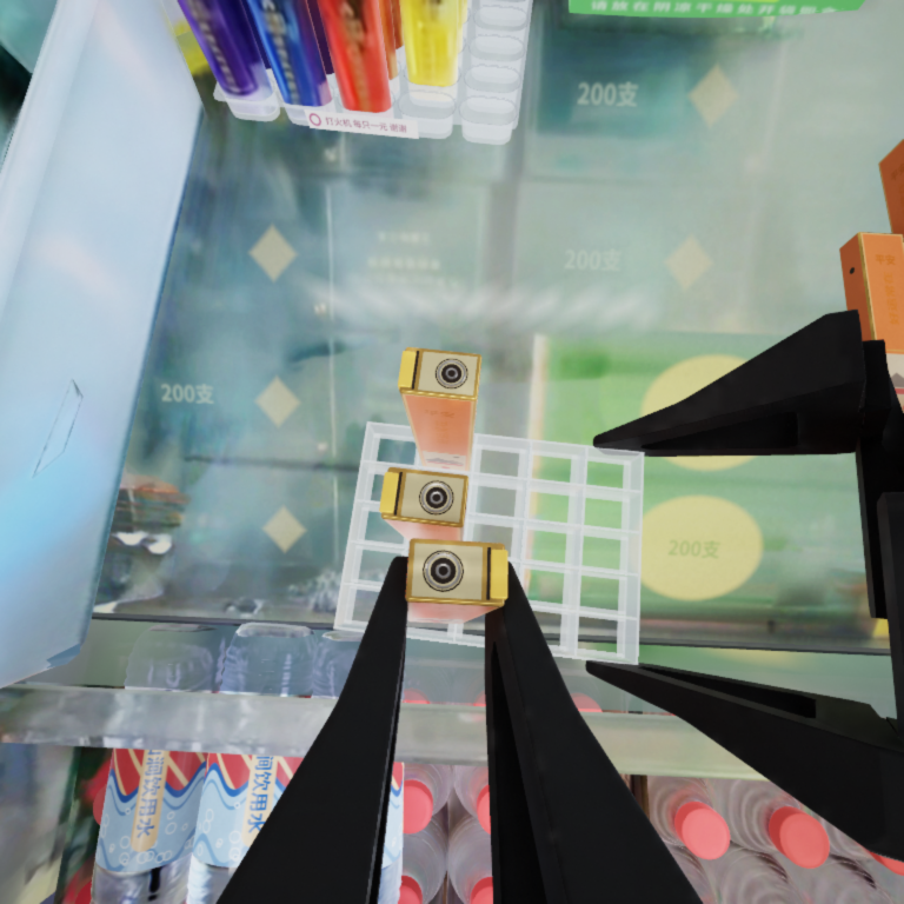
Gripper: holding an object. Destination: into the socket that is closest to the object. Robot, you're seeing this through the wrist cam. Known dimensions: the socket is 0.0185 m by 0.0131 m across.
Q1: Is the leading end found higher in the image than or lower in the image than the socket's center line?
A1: higher
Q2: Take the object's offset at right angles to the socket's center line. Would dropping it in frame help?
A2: Yes
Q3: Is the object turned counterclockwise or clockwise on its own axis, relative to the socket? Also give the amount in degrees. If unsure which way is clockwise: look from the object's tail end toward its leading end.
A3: counterclockwise, 4 deg
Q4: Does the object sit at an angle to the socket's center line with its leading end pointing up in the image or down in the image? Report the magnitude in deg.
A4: down, 6 deg
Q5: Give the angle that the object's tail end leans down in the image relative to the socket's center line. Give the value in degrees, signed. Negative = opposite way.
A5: -6
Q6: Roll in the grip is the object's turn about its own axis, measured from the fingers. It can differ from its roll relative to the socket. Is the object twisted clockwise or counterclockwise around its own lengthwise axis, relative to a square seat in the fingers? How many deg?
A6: clockwise, 1 deg
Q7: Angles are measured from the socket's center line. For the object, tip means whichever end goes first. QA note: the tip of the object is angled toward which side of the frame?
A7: Left
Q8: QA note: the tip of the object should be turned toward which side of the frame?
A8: Right
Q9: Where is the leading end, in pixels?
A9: [435, 604]
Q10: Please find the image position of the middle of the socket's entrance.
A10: [426, 616]
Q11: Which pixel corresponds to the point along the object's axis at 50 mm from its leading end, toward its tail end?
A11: [445, 589]
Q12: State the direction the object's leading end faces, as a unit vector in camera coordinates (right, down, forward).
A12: [-0.07, 0.35, 0.94]
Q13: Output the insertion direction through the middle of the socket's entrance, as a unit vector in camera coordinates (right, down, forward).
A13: [0.01, 0.24, 0.97]
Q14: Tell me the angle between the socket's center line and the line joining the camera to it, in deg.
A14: 5 deg
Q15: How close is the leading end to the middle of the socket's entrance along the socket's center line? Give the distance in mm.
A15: Hard to tell from nearly end-on: roughly 0 to 11 mm. A look from the side would help.
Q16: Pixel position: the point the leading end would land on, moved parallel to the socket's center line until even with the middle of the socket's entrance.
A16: [436, 604]
